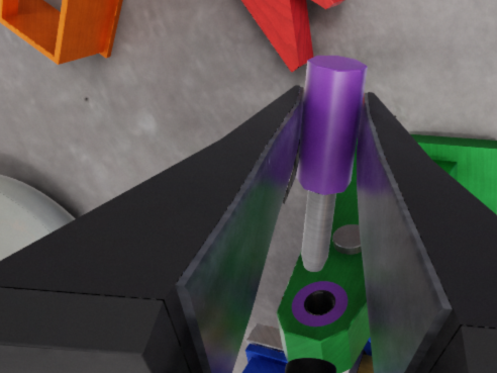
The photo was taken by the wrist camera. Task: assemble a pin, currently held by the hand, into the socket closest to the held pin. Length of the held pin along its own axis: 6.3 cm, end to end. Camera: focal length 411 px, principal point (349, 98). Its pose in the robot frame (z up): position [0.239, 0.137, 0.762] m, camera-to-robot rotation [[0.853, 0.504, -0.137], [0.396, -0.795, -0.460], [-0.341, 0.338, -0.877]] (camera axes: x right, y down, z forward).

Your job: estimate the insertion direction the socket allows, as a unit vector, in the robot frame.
[0.51, -0.86, 0.01]
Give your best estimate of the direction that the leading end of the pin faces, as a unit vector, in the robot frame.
[0.32, -0.94, 0.08]
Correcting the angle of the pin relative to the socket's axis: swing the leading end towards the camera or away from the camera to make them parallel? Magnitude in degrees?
3° towards
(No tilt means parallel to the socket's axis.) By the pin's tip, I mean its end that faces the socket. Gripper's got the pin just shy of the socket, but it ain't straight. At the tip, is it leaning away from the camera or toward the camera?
Away
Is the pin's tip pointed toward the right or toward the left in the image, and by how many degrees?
Toward the left, 12°
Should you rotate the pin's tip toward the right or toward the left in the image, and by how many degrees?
Toward the right, 12°
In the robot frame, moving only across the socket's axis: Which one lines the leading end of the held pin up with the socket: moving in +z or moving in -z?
-z
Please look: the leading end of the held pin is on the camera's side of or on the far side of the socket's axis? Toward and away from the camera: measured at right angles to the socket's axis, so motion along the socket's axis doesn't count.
Camera's side
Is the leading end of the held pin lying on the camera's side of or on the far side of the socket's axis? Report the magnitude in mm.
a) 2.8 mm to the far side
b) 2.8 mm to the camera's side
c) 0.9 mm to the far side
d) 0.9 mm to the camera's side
b
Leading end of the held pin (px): (313, 265)
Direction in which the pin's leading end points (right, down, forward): [-0.13, 0.94, 0.32]
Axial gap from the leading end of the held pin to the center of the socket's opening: 17.0 mm
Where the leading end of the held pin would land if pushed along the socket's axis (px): (320, 309)
